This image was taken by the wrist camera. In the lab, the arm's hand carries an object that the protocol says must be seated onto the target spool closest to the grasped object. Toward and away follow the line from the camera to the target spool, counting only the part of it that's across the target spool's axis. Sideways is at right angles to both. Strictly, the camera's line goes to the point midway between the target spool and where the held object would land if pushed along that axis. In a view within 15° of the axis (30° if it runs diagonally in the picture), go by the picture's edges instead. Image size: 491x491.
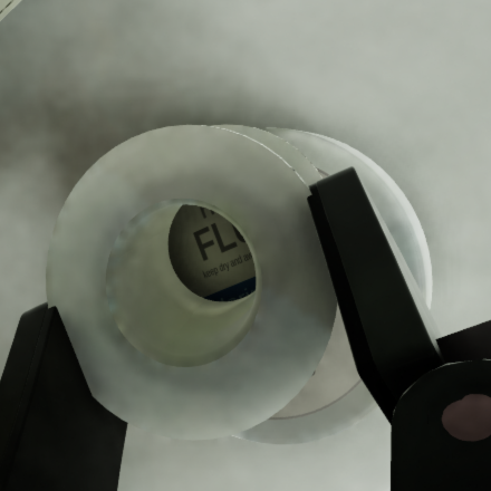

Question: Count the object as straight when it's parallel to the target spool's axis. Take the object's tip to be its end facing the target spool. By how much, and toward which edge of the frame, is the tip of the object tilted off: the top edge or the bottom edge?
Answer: 4° toward the top edge

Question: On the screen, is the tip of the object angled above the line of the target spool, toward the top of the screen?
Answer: Yes

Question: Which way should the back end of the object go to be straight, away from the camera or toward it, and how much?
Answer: Away from the camera, 6 degrees.

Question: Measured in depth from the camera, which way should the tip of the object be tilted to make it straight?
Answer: Toward the camera

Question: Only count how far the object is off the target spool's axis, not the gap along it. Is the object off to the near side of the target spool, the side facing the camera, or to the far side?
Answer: far

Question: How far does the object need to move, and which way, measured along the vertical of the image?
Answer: 10 mm toward the bottom
